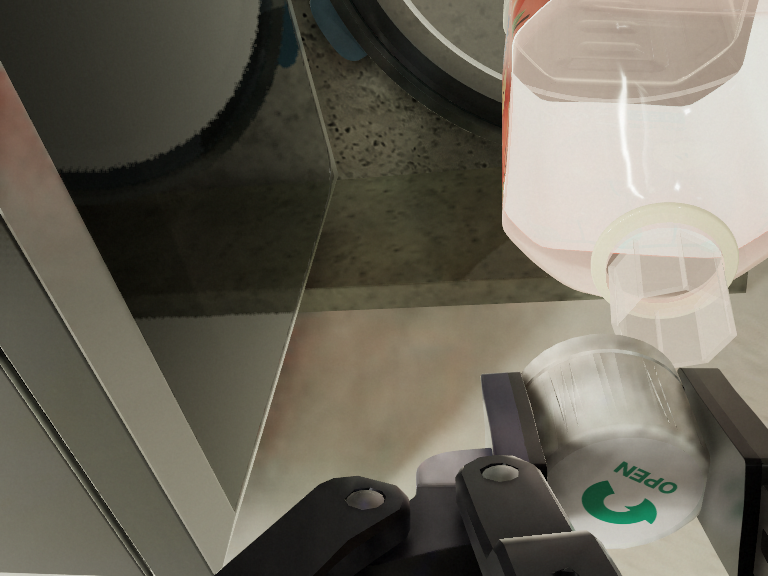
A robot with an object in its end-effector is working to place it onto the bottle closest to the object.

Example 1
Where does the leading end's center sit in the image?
(593, 398)
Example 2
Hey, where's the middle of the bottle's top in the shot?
(674, 329)
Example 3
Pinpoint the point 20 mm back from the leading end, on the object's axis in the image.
(613, 479)
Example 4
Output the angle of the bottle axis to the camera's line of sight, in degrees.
46°
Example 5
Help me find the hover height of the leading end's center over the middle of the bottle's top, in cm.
2.60 cm
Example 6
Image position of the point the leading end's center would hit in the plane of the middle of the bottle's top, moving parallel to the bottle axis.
(590, 301)
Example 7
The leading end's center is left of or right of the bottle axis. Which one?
Left
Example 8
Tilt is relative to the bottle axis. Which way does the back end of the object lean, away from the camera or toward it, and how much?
Toward the camera, 6 degrees.
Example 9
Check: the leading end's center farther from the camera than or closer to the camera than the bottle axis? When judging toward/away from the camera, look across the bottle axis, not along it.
Closer
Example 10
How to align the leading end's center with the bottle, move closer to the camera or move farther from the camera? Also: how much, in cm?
Farther, 0.98 cm
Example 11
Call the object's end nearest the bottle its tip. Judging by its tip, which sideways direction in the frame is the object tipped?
Left
